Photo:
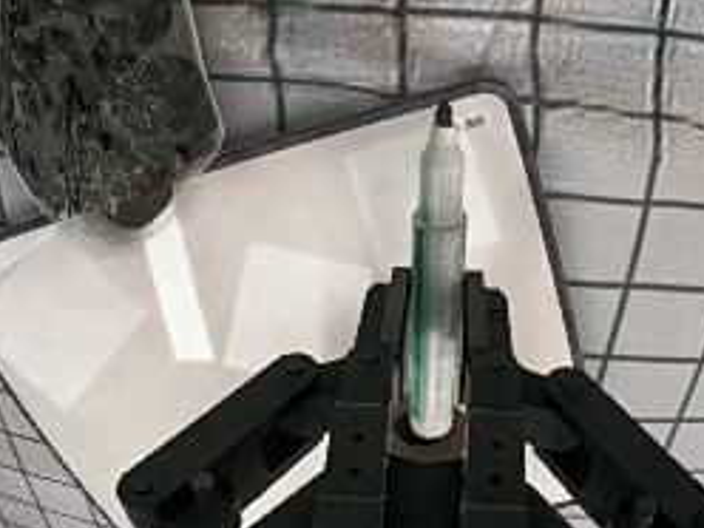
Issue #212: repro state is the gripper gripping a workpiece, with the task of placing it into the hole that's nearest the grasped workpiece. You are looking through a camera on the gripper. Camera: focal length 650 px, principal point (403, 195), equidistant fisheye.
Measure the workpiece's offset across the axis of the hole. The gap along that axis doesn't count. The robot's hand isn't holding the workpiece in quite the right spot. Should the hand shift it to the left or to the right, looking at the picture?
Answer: It should shift it to the left.
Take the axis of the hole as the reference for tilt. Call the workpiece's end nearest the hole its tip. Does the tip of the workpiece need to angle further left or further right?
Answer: Further left
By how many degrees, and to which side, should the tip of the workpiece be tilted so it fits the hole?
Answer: 4° to the left
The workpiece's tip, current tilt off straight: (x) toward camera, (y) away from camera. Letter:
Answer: y
